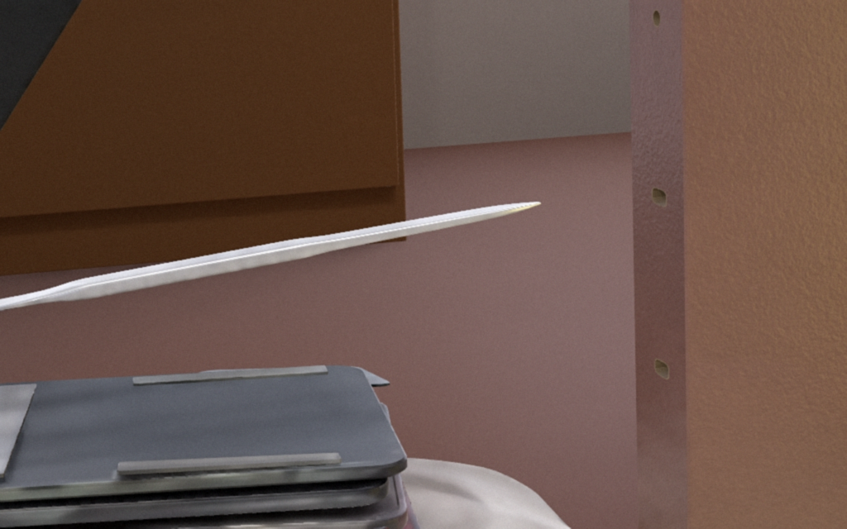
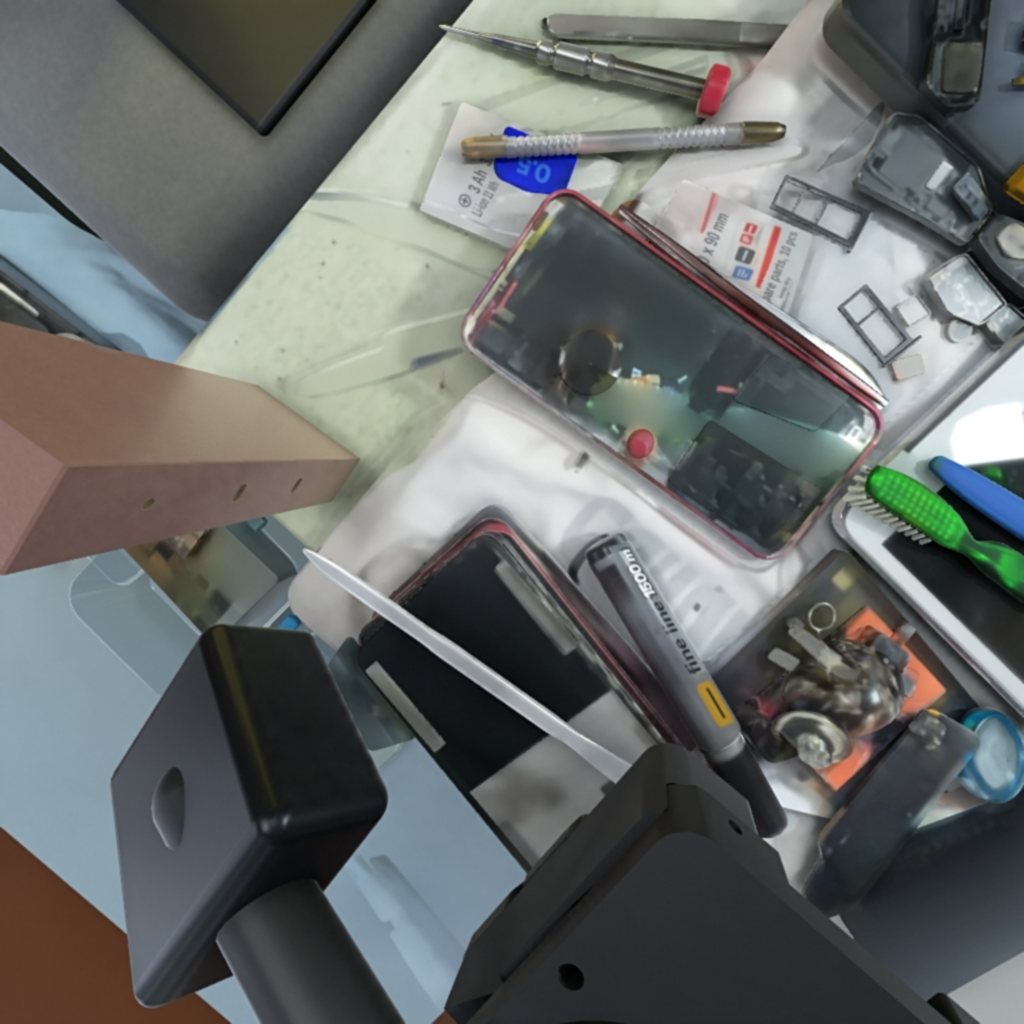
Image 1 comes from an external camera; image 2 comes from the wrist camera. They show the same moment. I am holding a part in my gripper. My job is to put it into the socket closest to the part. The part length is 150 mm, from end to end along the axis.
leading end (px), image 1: (540, 203)
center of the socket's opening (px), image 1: (659, 197)
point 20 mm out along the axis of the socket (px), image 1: (572, 207)
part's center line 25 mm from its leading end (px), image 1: (427, 224)
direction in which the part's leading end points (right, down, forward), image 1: [0.94, -0.18, 0.28]
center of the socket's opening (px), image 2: (239, 492)
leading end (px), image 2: (303, 549)
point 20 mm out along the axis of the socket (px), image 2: (292, 530)
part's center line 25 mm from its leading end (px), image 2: (370, 596)
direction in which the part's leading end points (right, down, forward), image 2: [-0.80, -0.59, -0.10]
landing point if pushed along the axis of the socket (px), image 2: (233, 499)
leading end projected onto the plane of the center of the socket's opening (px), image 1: (653, 190)
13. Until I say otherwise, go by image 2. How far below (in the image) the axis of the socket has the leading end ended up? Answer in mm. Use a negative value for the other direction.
2.8
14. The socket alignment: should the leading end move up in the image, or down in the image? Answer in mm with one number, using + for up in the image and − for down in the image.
2.8
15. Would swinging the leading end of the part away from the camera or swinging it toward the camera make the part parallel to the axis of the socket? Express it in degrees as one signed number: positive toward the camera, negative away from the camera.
-5
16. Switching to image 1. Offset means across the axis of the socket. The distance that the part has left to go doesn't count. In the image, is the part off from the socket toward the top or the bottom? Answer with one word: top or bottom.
top
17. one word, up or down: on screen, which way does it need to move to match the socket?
down
